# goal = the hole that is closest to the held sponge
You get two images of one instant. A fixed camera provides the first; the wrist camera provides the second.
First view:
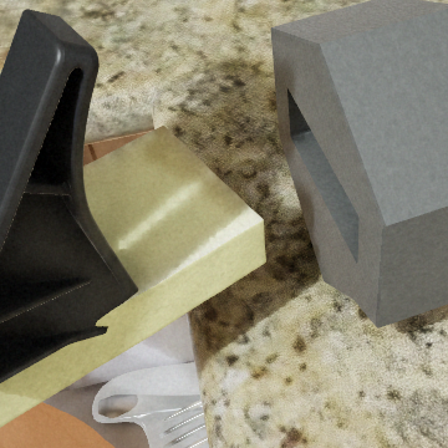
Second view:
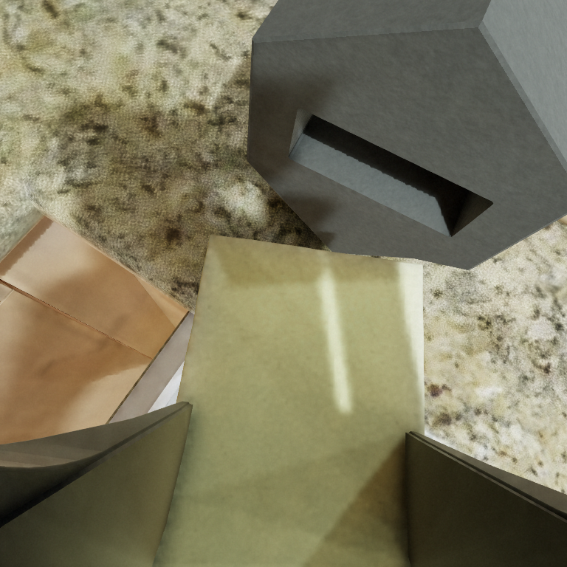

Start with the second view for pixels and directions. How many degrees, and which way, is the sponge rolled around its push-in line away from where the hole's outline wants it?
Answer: 3° counterclockwise.
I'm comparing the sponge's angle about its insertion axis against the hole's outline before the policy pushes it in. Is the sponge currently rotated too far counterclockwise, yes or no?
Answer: Yes.
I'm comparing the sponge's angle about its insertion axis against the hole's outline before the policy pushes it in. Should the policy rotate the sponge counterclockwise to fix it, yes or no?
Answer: No.
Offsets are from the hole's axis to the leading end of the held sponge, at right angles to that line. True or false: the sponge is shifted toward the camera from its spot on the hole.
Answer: False
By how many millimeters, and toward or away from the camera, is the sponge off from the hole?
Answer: 1.2 mm away from the camera.
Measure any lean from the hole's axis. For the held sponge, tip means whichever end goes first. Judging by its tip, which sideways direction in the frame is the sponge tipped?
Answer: Left
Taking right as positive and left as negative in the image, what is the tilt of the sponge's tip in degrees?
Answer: -19°
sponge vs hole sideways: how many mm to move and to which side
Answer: 8.7 mm, right
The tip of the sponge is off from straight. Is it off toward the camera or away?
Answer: away
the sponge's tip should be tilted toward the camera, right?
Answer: yes
